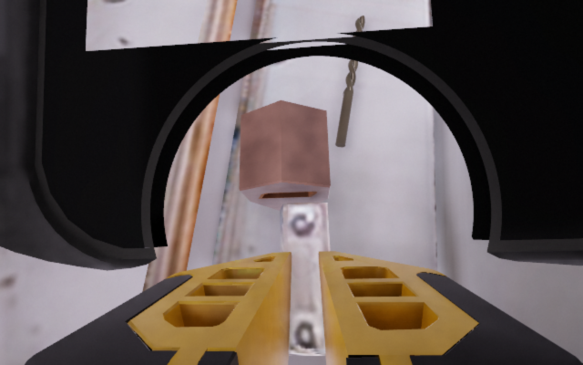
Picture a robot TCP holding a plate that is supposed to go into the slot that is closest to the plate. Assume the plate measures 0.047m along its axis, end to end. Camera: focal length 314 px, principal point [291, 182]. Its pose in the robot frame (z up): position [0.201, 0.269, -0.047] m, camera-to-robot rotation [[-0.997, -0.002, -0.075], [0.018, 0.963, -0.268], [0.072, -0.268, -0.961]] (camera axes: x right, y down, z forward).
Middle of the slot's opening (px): [286, 195]
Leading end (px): [303, 203]
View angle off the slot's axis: 77°
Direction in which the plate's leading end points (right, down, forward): [-0.02, -0.93, 0.36]
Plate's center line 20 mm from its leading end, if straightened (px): [304, 263]
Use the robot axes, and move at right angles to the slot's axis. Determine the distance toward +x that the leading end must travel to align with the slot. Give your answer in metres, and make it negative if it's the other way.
0.0056
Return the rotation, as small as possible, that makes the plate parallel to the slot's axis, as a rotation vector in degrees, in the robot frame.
[-6, 0, 1]
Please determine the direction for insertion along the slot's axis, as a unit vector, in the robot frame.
[0.00, -1.00, 0.00]
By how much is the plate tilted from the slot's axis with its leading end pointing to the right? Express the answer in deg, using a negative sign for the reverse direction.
0
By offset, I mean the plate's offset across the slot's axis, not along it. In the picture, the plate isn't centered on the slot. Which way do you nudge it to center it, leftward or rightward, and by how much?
Leftward, 5.6 mm
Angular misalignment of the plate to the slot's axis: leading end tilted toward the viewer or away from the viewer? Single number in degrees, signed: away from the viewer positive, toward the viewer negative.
6
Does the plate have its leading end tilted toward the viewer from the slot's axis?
No
